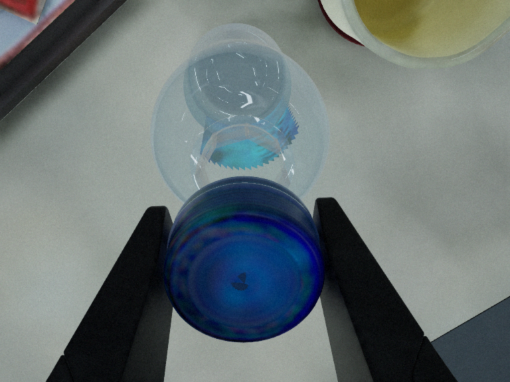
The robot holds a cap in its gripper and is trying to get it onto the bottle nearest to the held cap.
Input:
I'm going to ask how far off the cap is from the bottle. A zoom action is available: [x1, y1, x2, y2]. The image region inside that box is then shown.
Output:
[80, 30, 380, 330]
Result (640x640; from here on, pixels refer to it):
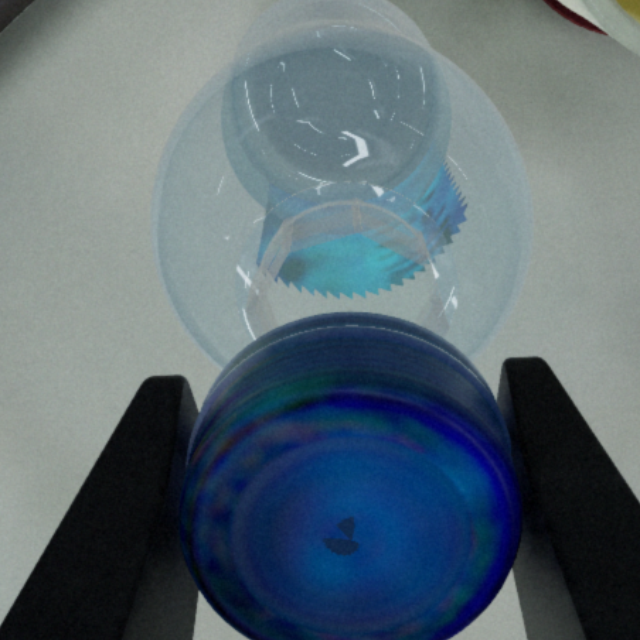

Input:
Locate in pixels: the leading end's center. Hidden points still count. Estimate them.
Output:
(350, 451)

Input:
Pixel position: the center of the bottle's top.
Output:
(348, 320)

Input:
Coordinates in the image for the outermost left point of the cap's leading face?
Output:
(196, 458)

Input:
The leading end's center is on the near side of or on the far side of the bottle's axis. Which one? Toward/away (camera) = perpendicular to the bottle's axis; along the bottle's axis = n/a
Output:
Far side

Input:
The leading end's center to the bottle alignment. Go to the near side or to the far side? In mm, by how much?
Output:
1.9 mm to the near side

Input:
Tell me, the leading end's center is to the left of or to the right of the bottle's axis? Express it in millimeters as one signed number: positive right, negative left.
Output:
-0.6

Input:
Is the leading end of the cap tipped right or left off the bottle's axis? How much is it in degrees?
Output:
1° right

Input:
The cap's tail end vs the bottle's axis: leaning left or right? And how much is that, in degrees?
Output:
1° left

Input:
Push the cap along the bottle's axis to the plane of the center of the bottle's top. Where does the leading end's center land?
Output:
(344, 332)

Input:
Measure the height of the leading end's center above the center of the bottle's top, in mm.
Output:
31.3

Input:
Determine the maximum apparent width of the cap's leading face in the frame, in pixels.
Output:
307

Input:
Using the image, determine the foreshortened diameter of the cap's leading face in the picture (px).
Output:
264

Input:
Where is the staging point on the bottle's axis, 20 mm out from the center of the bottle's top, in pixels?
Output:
(352, 386)

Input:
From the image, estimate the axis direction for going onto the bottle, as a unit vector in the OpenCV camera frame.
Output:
[-0.05, -0.41, 0.91]

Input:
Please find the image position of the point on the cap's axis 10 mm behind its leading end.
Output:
(351, 505)

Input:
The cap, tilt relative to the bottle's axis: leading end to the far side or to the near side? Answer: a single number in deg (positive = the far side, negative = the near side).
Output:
0
